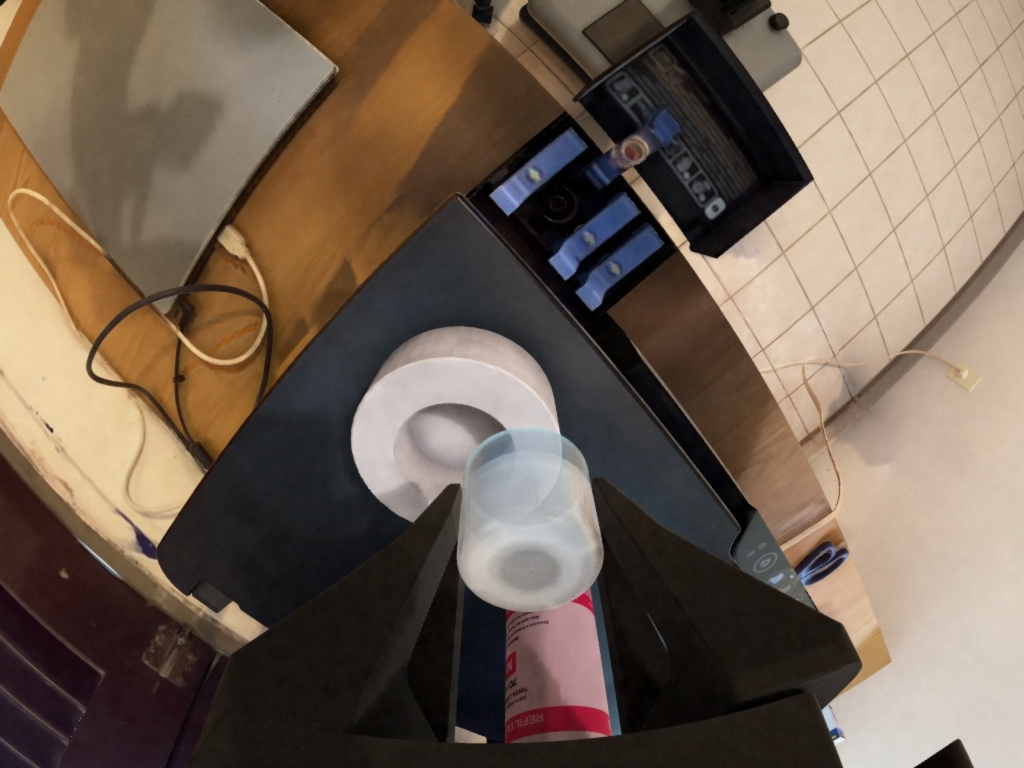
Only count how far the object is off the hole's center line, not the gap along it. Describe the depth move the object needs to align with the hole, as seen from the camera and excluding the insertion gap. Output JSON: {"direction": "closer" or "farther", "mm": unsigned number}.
{"direction": "farther", "mm": 4}

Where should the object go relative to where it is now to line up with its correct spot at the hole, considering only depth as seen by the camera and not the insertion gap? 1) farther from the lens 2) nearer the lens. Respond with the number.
1

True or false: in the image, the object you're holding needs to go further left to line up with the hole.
True

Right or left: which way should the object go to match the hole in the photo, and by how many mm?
Left, 22 mm

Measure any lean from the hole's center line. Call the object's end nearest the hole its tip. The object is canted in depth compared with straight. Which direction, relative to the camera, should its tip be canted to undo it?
Toward the camera

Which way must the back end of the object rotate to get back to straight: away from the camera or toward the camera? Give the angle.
Away from the camera, 4°
